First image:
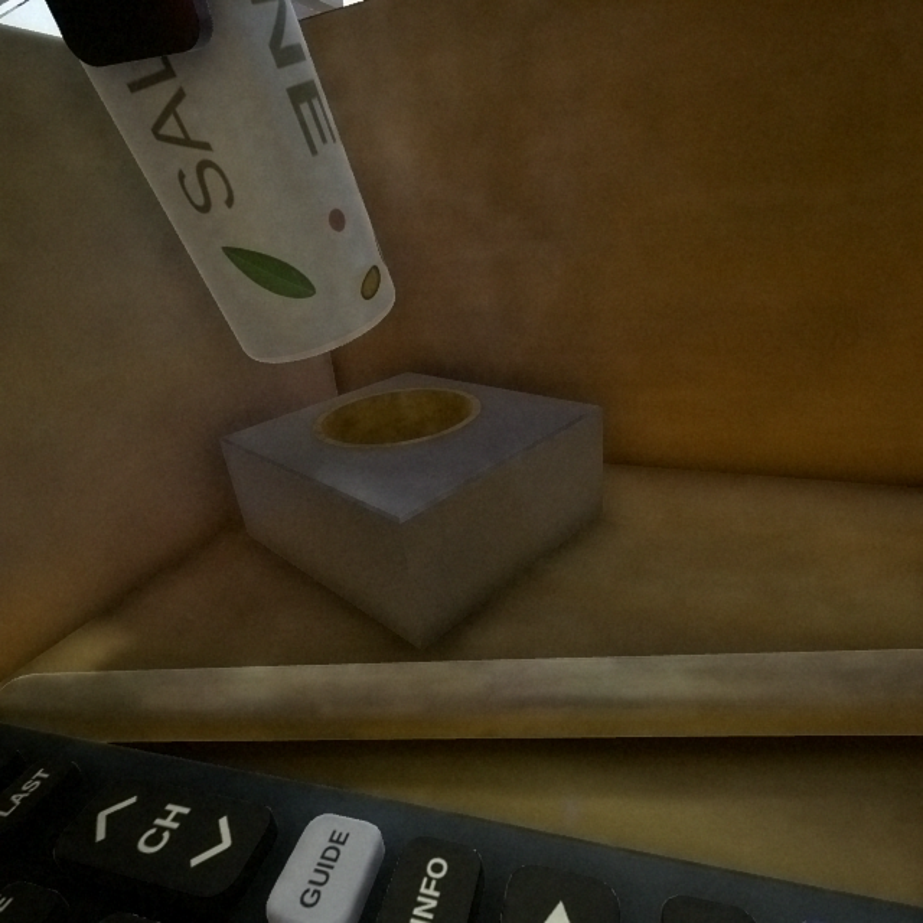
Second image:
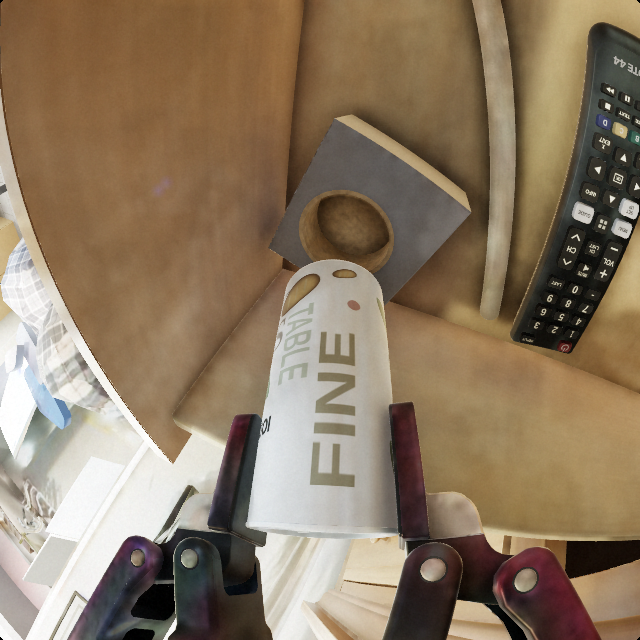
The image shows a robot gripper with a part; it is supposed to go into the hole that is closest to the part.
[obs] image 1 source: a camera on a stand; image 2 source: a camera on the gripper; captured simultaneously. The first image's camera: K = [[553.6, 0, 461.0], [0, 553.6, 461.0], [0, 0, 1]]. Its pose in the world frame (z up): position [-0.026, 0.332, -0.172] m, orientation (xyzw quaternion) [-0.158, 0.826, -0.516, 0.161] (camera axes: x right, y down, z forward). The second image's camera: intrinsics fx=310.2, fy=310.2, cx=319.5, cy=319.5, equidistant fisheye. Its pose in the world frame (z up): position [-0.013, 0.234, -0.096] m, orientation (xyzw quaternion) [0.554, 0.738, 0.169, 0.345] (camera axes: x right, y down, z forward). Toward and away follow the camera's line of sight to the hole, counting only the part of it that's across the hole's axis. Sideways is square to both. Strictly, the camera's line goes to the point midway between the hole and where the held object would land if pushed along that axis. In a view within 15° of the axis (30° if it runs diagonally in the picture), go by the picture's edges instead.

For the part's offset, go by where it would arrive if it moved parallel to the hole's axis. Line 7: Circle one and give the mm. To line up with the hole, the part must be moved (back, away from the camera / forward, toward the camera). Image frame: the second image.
Forward, toward the camera, 13.2 mm
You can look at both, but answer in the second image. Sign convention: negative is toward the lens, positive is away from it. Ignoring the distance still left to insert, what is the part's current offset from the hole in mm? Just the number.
13.2
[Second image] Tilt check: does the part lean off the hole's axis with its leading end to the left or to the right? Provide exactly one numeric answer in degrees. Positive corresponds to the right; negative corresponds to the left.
-16
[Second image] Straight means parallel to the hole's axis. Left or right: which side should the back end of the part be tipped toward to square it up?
Left
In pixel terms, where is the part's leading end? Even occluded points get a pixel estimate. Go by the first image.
(322, 324)
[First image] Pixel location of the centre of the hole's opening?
(397, 413)
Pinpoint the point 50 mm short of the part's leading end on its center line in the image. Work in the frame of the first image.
(219, 98)
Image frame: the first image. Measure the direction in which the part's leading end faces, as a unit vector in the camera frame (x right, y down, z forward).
[0.27, 0.76, 0.60]
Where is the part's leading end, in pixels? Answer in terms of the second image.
(333, 295)
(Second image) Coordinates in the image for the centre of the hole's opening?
(344, 236)
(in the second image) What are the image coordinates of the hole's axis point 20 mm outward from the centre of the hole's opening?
(332, 257)
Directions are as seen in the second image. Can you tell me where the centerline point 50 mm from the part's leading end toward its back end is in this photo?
(329, 403)
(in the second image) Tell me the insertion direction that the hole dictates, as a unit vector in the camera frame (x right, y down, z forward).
[0.32, -0.63, 0.70]
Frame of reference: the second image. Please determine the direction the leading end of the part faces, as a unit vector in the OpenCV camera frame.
[0.06, -0.74, 0.68]
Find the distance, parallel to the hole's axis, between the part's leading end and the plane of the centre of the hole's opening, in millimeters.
25.2 mm
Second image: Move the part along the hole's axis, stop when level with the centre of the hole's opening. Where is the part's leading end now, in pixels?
(348, 265)
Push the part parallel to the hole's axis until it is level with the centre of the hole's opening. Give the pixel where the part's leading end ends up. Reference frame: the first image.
(341, 417)
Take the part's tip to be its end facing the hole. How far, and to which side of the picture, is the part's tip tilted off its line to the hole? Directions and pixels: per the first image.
12° to the right
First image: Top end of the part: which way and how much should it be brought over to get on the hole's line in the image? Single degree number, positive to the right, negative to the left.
12°
